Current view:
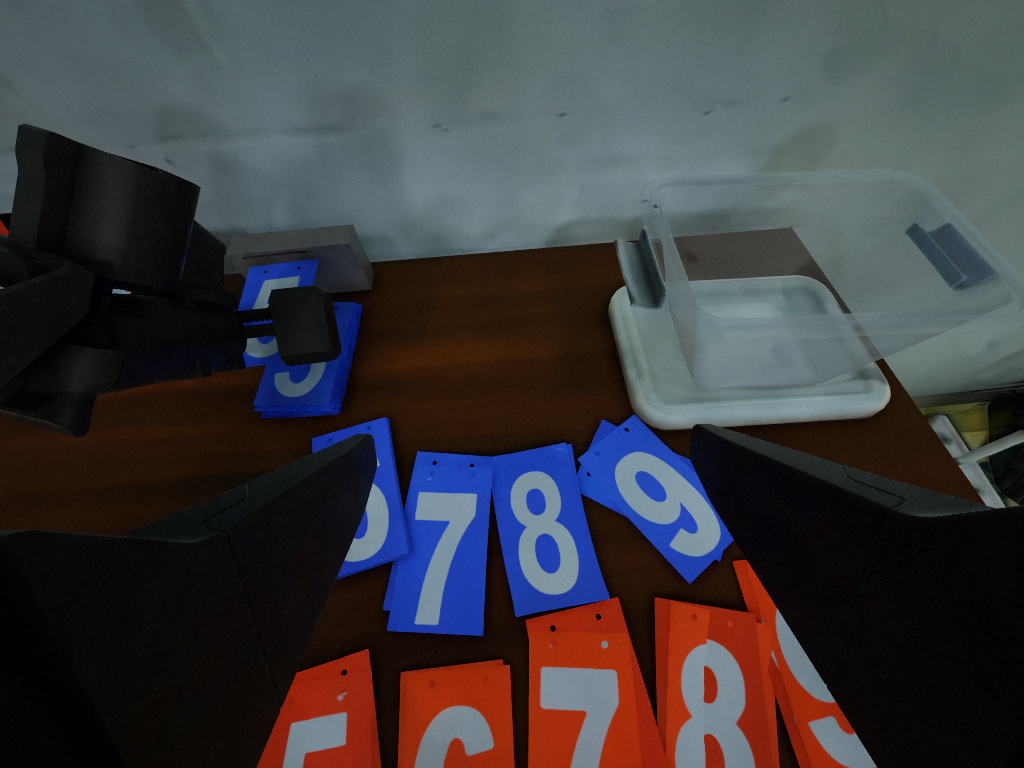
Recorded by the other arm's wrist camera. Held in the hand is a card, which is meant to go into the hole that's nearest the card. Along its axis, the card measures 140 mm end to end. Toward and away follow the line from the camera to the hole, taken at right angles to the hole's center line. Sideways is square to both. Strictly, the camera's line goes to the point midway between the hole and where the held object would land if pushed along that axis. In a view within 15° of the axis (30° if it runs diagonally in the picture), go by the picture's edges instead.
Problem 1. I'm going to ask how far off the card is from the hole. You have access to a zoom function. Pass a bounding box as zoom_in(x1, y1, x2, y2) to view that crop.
zoom_in(210, 240, 370, 400)
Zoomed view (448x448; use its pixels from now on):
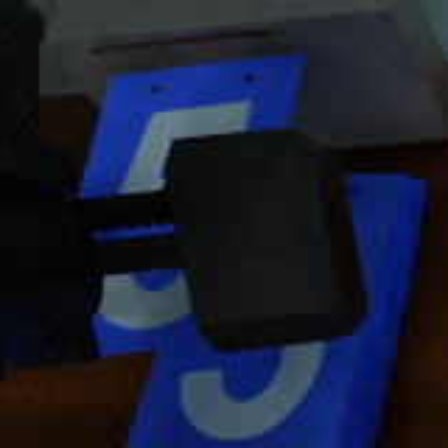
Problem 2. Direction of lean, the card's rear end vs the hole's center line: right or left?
Right
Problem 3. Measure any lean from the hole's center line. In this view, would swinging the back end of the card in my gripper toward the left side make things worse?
No
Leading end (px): (206, 63)
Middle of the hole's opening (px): (187, 39)
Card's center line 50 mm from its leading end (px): (187, 155)
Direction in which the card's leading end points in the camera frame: [-0.14, -0.86, 0.50]
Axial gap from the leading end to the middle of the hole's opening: 11.7 mm
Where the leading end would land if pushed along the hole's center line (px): (212, 43)
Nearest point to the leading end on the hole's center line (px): (181, 59)
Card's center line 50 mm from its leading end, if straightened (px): (179, 154)
